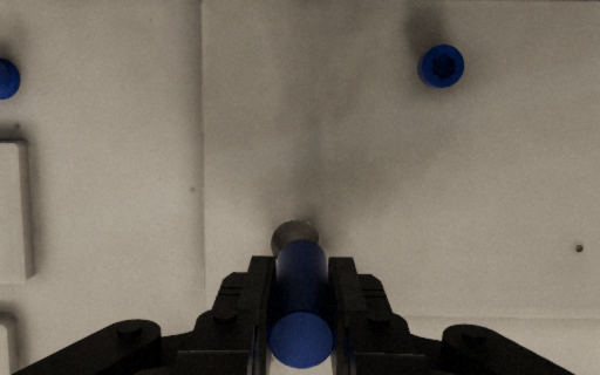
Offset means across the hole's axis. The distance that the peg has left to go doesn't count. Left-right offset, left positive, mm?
-2.1 mm

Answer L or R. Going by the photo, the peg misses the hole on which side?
R

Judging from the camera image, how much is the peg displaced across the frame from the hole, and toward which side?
2.1 mm toward the right

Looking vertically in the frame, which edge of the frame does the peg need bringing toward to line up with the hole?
The top edge

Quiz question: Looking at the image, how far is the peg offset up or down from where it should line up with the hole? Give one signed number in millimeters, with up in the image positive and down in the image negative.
-4.0 mm

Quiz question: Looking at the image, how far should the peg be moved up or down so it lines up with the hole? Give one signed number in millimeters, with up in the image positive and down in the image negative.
+4.0 mm

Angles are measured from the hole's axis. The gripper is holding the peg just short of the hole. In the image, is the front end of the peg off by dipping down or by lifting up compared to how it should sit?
up
